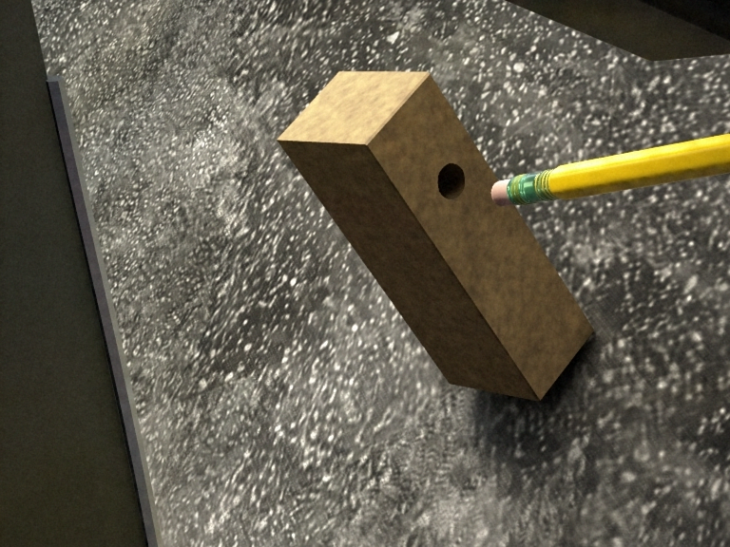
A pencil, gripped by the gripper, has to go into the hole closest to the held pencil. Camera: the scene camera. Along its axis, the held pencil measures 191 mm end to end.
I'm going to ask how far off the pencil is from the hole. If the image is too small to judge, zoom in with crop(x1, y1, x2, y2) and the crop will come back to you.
crop(410, 80, 620, 290)
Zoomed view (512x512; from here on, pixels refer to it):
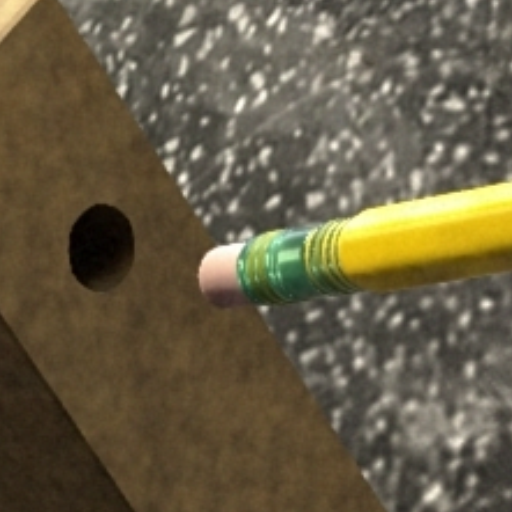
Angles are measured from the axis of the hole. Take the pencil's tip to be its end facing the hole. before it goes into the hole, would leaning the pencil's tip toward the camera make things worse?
no
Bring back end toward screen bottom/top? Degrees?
Toward screen bottom, 9°
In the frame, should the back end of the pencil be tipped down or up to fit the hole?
down
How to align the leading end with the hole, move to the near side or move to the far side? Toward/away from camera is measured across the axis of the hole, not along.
near side
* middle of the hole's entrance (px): (101, 248)
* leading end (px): (220, 278)
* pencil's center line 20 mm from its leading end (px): (343, 256)
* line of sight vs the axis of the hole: 41 deg
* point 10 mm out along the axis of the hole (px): (167, 252)
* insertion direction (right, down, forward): [-0.63, -0.08, 0.78]
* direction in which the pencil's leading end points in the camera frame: [-0.53, 0.07, 0.85]
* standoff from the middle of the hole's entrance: 15.7 mm
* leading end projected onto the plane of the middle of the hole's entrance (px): (115, 270)
